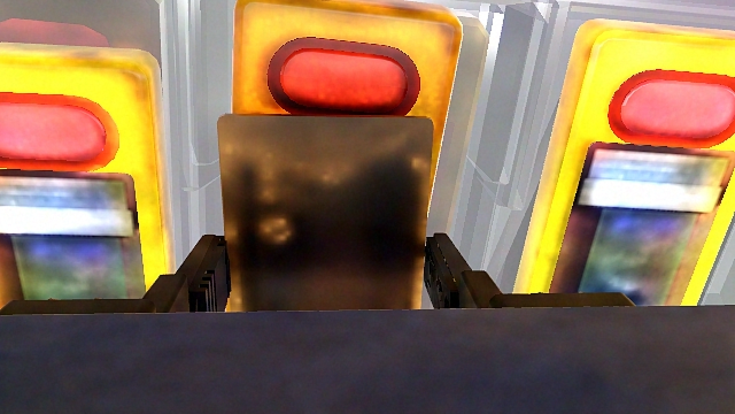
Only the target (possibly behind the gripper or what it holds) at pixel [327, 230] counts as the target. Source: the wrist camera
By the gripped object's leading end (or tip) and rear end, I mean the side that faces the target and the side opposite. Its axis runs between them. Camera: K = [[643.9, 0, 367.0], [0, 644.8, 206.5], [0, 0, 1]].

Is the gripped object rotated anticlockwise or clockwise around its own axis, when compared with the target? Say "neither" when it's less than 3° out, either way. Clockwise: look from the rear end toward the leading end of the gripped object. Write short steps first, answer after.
Across its leading end, its midline runs from [227, 265] to [422, 265]
Matched to the target, that would run from [227, 257] to [421, 272]
So it's rolled about 5° anticlockwise
Final answer: anticlockwise

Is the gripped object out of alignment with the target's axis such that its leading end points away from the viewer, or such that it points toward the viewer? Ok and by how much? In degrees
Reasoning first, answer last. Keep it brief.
If it were straight, the gripped object would be seen about 33° from end-on
It's seen about 29° from end-on
Its rear end leans 33 - 29 = 4° toward the viewer, so its leading end points away from the viewer
Final answer: 4° away

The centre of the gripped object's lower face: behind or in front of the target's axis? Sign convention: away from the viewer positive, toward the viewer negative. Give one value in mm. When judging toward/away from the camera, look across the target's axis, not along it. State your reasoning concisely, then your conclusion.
Leading end at [326, 265], target at [327, 230]
Gap along the axis ≈ 10.5 mm
Pushed straight on, it lands at [325, 245]
Its miss has a component of 15.4 px away from the viewer
Scale that way ≈ 2.93 px/mm
Offset = 15.4 / 2.93 = 5.3 mm
Final answer: 5.3

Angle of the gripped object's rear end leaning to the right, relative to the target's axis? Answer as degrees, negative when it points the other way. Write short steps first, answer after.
Leading end at [326, 265]
10 mm back along its center line: [325, 283]
If it were straight, that would be at [326, 285]
The difference has a component of 0.3 px to the left
At about 3.74 px/mm, that's 0.3 / 3.74 = 0.1 mm
Its rear end leans asin(0.1 / 10) = 1° that way, so its leading end points to the right
Final answer: -1
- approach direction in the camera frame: [-0.06, -0.47, 0.88]
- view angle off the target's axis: 30°
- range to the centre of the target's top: 18.9 cm
